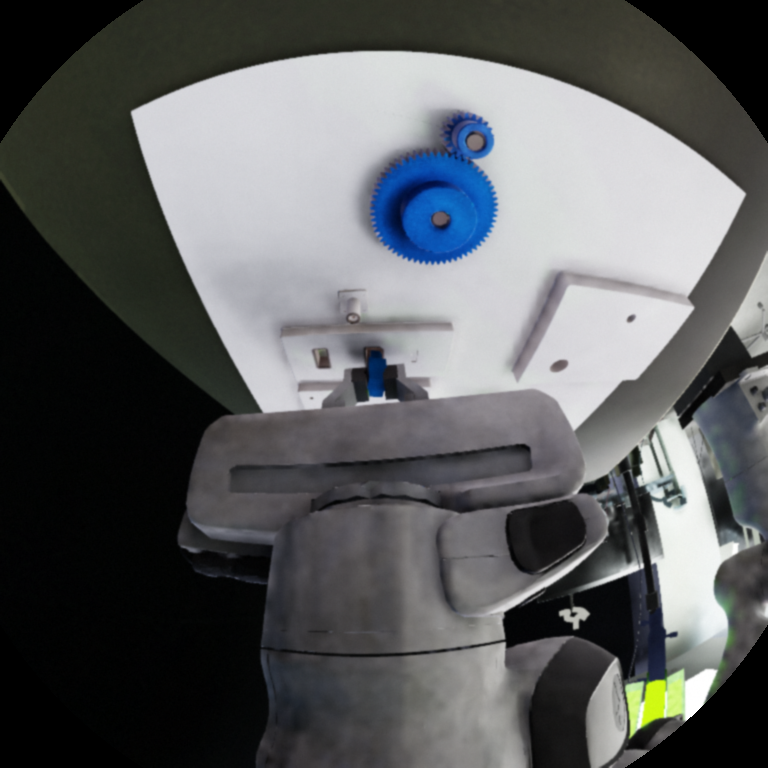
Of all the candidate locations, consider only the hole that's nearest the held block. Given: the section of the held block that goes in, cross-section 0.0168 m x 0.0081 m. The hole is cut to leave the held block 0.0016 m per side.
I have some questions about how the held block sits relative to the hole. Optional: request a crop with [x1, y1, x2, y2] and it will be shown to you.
[340, 310, 440, 410]
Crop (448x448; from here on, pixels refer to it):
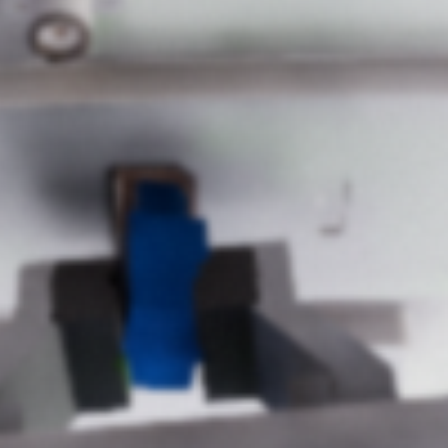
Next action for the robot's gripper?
Roll the held block 11.1° counterclockwise, as seen from its tail end. Then guide it straight in.
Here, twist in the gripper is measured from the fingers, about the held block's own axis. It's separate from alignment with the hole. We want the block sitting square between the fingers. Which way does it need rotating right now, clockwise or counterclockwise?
It needs rotating counterclockwise, by 15.3°.
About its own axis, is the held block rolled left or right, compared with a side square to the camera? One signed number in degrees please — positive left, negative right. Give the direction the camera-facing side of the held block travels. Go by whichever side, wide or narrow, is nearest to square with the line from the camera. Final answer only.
-11.5
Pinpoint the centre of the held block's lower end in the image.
[153, 215]
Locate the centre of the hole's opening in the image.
[153, 211]
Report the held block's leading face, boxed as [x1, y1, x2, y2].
[121, 179, 185, 249]
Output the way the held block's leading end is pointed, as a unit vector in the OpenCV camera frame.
[-0.06, -0.82, 0.57]
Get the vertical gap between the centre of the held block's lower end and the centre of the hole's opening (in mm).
0.5
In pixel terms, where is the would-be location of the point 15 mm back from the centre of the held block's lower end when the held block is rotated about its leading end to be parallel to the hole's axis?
[156, 292]
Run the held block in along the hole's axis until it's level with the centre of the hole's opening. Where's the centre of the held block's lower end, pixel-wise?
[153, 213]
